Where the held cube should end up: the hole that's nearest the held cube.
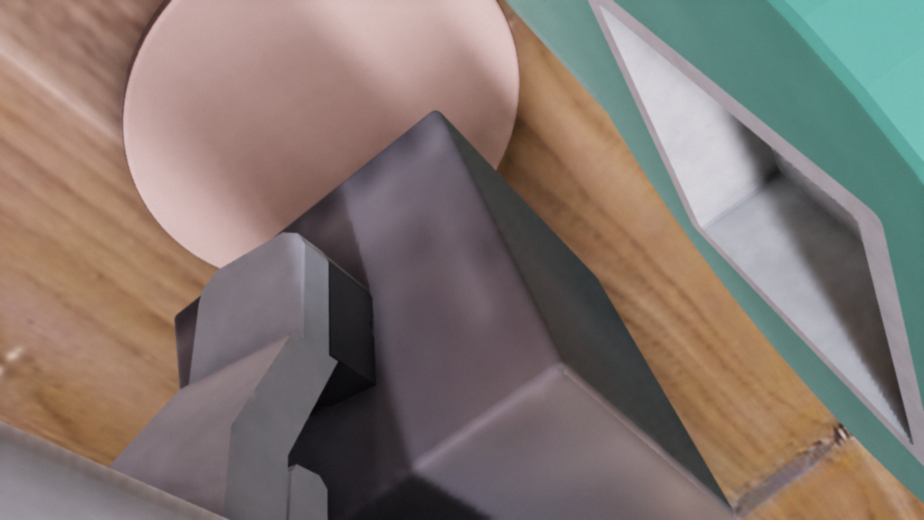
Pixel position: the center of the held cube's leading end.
[586, 309]
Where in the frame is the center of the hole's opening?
[754, 223]
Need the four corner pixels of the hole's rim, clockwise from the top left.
[597, 2], [856, 218], [914, 447], [699, 225]
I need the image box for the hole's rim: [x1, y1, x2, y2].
[597, 2, 914, 447]
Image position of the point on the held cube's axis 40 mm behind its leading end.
[377, 455]
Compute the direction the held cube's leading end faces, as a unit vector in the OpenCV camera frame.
[0.78, -0.58, -0.22]
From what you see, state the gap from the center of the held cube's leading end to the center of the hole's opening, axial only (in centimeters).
2.76 cm
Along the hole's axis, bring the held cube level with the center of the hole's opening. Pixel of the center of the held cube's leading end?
[743, 200]
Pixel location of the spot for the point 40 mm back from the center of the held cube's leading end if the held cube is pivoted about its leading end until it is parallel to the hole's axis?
[364, 462]
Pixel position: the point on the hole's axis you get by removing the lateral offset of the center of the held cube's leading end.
[600, 330]
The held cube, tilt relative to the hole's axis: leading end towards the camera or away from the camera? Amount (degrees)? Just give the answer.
towards, 9°
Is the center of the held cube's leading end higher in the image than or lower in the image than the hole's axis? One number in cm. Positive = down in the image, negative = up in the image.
-0.36
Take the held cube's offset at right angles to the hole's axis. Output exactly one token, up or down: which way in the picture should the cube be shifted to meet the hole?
down
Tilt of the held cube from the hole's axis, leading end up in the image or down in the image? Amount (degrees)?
0°
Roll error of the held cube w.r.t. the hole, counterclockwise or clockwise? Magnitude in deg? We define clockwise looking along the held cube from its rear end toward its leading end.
counterclockwise, 1°
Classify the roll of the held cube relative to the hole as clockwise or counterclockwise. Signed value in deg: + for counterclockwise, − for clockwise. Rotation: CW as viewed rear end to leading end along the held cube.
1
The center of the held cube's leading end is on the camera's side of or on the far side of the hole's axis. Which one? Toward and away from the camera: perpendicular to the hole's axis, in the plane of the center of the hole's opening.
camera's side
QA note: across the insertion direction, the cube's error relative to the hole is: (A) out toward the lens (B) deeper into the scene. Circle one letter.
A
